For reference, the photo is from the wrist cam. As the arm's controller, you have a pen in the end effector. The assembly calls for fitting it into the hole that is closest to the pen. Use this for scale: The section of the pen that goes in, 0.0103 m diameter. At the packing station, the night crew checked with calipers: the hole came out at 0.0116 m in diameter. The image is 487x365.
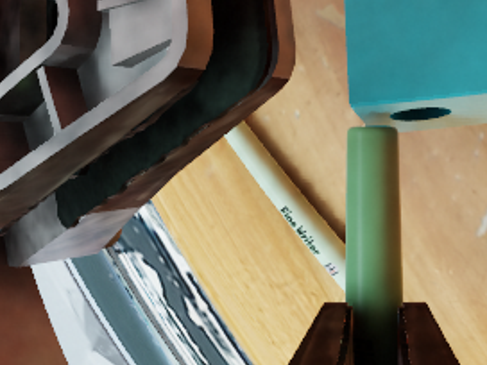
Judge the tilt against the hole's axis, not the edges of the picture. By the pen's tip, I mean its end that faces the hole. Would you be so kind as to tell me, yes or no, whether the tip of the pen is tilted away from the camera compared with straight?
No

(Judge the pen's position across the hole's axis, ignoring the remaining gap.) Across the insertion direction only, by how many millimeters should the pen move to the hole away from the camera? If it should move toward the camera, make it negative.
+3 mm

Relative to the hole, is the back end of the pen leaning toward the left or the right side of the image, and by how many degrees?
Toward the left side, 4 degrees

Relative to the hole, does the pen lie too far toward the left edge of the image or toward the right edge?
It lies too far toward the left edge.
